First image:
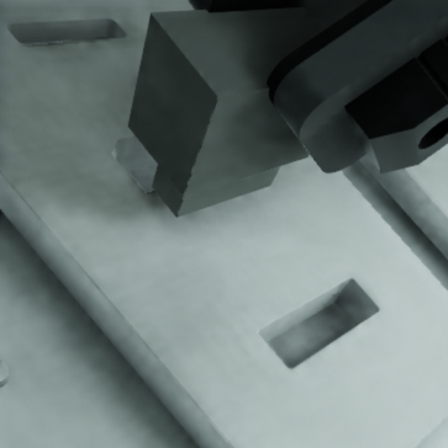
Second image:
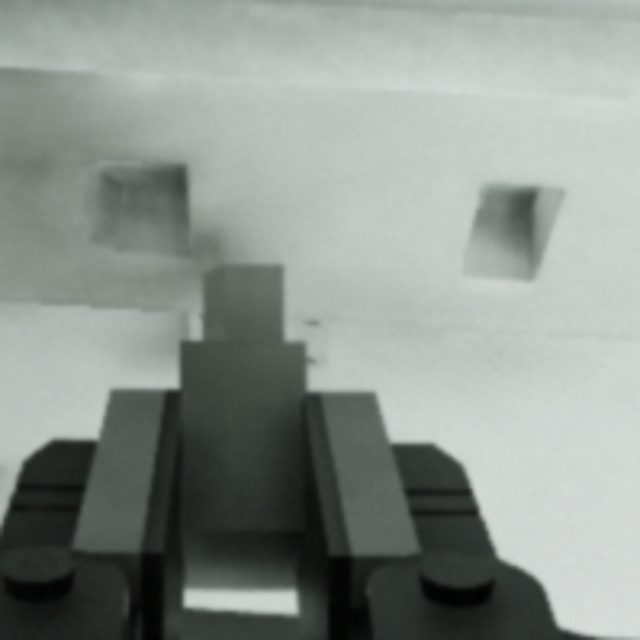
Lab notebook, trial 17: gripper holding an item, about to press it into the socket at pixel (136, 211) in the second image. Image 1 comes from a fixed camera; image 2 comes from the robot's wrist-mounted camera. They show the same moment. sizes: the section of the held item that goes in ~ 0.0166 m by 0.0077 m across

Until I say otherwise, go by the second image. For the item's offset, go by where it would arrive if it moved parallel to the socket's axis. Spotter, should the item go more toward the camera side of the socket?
Yes

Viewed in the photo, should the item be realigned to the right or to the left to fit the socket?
Left

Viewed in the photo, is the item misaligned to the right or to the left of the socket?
Right

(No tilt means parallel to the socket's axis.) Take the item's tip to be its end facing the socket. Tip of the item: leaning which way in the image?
Left

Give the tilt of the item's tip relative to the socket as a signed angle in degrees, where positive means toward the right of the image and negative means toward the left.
-4°
